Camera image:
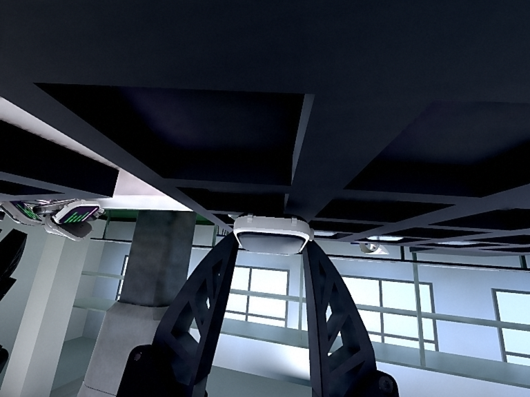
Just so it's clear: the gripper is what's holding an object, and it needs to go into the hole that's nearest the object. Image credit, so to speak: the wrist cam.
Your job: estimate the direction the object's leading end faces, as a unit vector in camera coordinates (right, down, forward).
[0.08, -0.91, 0.40]
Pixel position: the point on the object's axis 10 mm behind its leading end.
(270, 242)
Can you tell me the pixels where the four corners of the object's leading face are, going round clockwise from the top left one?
(237, 208), (308, 213), (297, 236), (245, 232)
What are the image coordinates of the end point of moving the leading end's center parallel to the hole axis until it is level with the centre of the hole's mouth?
(273, 205)
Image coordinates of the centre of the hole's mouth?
(239, 203)
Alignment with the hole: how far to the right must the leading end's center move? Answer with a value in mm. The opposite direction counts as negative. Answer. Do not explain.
-19.2
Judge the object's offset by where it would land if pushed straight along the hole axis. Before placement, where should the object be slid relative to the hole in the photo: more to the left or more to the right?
It should be slid more to the left.
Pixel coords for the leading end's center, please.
(272, 224)
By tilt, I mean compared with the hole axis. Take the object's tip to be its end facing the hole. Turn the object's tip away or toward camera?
toward
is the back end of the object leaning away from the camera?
no
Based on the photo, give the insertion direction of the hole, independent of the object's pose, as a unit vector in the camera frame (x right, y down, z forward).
[0.08, -0.97, 0.25]
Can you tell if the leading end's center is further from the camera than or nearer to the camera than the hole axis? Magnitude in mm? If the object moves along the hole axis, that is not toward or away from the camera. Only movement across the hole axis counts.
Can't tell exactly from this view: probably between 9.0 mm nearer and 2.0 mm further. A closer look or another angle would help.
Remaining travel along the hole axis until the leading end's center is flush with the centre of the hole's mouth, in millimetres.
10.8 mm
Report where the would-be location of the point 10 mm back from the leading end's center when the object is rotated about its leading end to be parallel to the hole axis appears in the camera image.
(270, 242)
